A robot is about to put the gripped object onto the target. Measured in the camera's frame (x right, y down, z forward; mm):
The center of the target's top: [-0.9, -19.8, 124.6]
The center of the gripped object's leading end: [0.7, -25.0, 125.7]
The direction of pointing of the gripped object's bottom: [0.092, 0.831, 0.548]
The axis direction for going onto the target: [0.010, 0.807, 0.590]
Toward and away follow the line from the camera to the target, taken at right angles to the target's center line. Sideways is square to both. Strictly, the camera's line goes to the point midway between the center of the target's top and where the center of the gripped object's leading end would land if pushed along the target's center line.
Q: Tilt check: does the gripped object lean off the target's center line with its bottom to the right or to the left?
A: right

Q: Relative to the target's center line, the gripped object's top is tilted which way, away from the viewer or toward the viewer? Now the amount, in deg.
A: 3° away

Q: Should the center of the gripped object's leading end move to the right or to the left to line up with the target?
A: left

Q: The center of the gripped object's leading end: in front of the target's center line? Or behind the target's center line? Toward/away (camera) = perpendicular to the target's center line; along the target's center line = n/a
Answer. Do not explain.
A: behind
